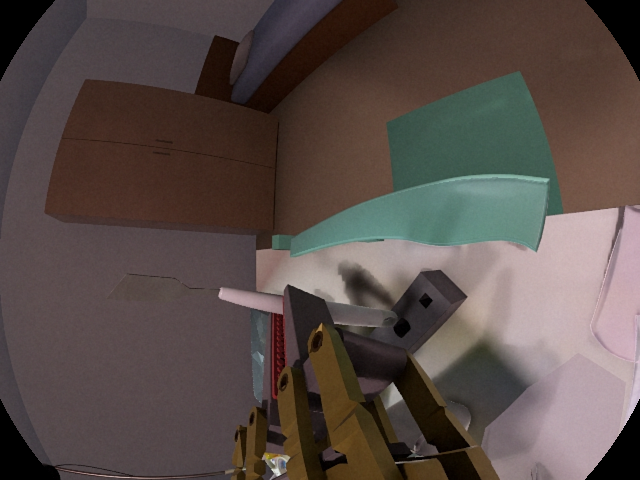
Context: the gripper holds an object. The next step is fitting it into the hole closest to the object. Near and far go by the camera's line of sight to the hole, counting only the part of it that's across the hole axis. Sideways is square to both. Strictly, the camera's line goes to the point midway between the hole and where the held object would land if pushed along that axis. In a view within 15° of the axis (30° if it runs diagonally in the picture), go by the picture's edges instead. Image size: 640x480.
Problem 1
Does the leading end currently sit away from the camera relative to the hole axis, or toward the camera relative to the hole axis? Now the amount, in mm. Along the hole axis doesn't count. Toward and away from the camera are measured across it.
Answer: 1.1 mm away
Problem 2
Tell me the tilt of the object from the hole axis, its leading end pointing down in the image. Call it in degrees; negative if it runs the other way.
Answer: 13
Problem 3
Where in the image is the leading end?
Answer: (395, 319)
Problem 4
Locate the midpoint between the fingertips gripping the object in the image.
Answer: (296, 312)
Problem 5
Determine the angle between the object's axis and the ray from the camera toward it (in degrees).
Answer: 36
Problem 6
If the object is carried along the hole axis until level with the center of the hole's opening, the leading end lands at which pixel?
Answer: (397, 318)
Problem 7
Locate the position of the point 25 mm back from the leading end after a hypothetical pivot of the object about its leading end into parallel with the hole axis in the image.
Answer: (375, 325)
